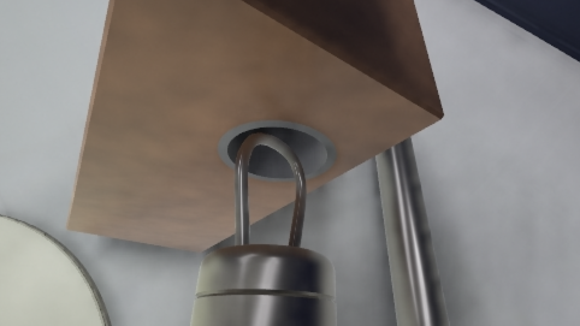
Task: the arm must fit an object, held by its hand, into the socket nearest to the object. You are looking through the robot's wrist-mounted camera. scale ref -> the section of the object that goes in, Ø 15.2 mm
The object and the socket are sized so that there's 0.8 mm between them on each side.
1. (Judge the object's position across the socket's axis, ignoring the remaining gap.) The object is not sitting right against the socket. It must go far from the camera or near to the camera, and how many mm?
Far from the camera, by 8.4 mm.
